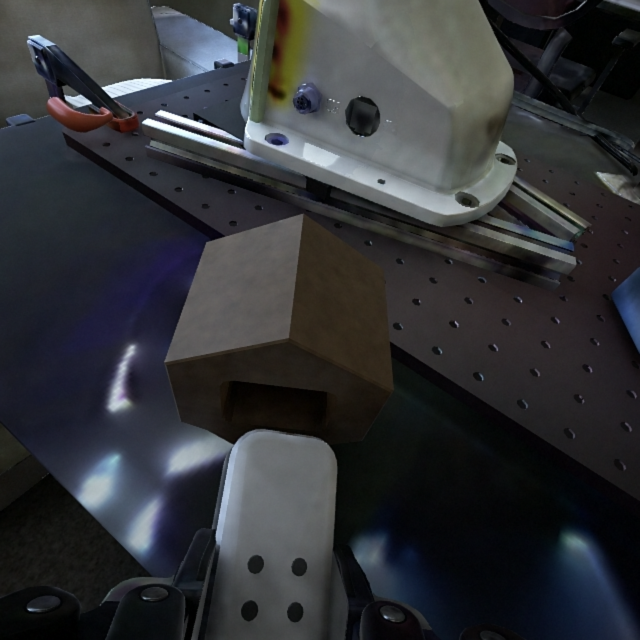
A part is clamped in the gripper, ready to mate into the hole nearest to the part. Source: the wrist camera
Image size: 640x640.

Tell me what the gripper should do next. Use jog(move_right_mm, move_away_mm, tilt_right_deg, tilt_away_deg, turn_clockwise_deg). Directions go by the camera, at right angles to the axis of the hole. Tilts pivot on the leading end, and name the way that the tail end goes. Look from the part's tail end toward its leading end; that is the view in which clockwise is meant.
jog(-2.9, -6.2, 0, -11, -10)

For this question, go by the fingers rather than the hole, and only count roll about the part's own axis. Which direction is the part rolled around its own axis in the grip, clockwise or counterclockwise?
clockwise

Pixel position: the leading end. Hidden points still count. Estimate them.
x=282, y=438

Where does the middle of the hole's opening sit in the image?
x=276, y=408

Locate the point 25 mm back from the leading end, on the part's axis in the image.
x=272, y=520

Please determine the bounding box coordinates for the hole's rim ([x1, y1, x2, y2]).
[219, 378, 340, 432]

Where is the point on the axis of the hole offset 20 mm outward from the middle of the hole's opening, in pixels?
x=269, y=467

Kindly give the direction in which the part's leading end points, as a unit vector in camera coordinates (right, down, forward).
[0.08, -0.88, 0.47]

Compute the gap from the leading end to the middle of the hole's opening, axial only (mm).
8

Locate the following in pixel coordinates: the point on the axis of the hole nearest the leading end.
x=274, y=429

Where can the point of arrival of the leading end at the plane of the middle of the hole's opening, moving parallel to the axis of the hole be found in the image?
x=284, y=417
